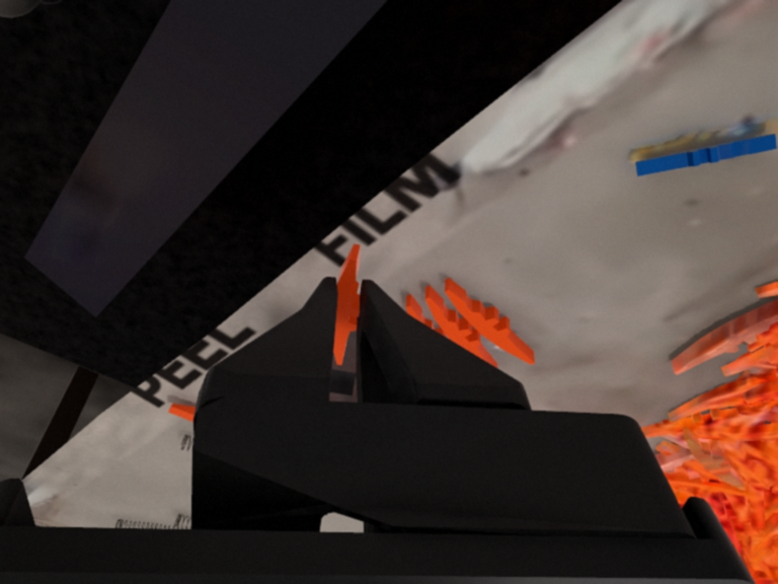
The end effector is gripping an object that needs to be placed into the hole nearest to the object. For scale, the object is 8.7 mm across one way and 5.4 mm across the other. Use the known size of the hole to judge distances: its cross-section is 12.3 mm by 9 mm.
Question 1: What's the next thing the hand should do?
Swing the object's back end 4° further from the camera, pivoting on its leading end. Roll it 3° anticlockwise, as seen from its back end. Move the object 2.0 mm further from the camera. Then guide it straight in.
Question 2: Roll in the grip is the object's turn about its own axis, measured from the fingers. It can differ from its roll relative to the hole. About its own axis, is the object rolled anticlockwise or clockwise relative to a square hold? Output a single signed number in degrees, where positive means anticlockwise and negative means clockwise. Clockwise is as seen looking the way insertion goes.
-10
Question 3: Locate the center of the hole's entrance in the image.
(335, 381)
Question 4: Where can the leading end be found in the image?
(340, 357)
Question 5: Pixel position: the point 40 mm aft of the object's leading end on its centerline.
(354, 273)
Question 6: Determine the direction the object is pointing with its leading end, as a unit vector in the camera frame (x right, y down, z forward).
[-0.15, 0.62, 0.77]
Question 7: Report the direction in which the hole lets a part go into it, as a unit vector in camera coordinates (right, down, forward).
[-0.15, 0.67, 0.73]
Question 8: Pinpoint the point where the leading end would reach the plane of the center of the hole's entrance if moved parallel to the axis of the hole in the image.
(335, 386)
